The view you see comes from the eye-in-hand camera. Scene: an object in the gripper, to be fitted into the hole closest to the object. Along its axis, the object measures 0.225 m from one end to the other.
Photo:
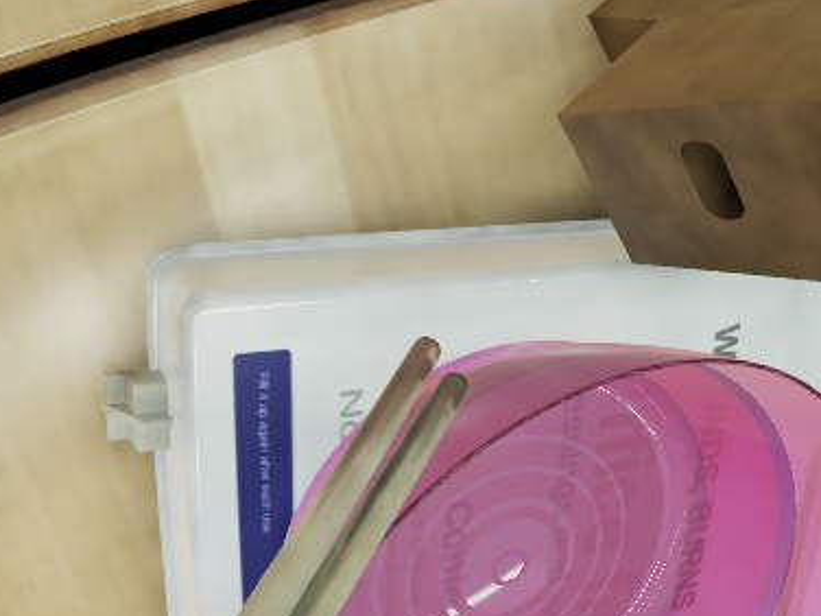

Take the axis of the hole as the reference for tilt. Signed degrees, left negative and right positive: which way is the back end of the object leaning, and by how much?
+12.8°
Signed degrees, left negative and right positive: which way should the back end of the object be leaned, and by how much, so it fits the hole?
-12.8°
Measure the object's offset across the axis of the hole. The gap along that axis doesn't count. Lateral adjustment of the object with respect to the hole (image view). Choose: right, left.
Right
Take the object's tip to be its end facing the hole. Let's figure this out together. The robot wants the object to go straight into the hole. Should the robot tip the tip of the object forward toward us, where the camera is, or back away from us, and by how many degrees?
Forward toward us, 9.6 degrees.
